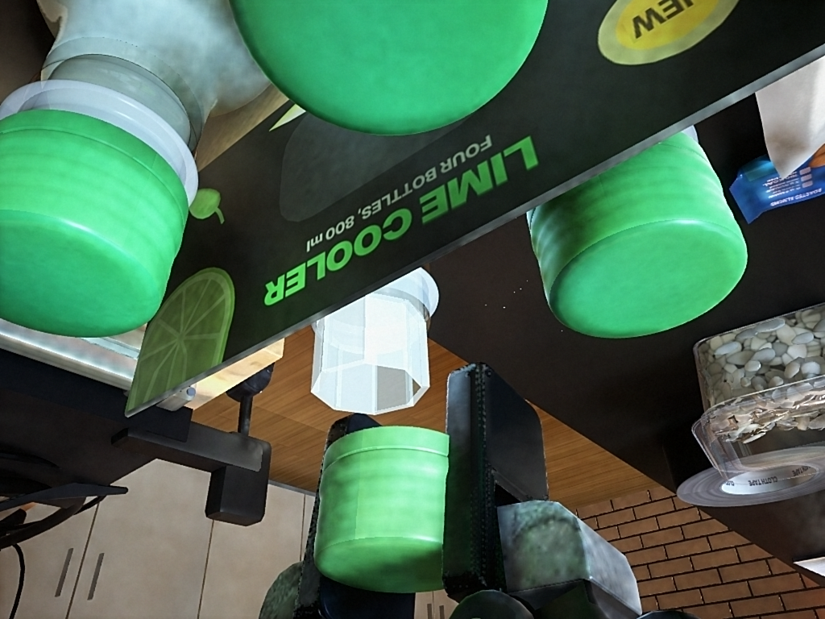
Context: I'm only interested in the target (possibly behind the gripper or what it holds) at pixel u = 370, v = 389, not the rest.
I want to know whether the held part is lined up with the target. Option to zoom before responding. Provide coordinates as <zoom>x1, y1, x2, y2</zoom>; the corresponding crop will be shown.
<zoom>220, 260, 550, 590</zoom>
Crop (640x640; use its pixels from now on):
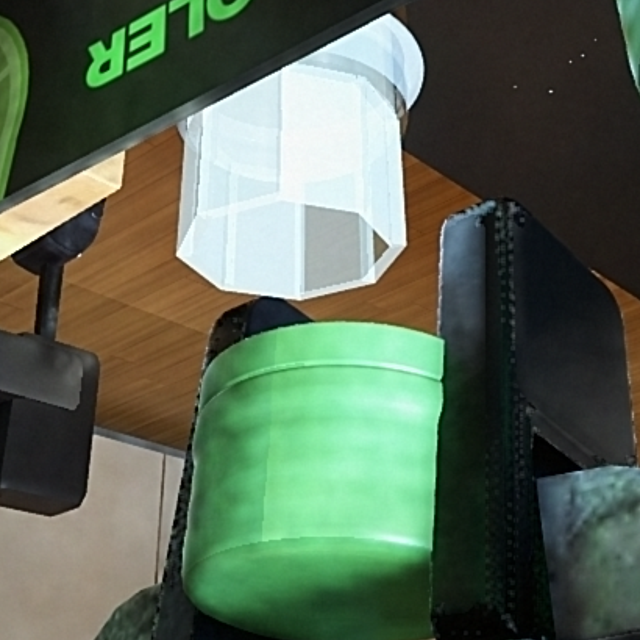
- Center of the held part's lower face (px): [350, 395]
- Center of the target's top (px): [290, 250]
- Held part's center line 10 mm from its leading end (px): [345, 509]
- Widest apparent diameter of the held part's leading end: 297 px
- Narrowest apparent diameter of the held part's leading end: 135 px
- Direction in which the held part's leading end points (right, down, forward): [0.02, -0.75, 0.66]
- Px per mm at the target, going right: 11.0
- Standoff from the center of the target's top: 12.2 mm
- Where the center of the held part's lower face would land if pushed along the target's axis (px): [347, 268]
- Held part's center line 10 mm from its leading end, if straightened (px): [353, 512]
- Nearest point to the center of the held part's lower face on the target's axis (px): [289, 379]
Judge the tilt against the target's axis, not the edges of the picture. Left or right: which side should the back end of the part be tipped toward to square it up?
Right
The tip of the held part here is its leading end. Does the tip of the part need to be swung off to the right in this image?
No.
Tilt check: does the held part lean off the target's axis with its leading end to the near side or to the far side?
Far side
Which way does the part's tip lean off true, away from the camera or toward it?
Away
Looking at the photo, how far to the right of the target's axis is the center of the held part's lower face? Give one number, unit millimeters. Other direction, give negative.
5.2
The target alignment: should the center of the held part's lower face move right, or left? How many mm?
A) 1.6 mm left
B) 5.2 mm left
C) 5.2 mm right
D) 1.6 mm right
B
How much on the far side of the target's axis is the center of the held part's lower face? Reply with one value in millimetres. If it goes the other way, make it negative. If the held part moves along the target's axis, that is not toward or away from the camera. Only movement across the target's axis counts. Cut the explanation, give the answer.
3.9
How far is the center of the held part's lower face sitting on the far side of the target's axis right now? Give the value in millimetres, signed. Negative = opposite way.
3.9
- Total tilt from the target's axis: 6 degrees
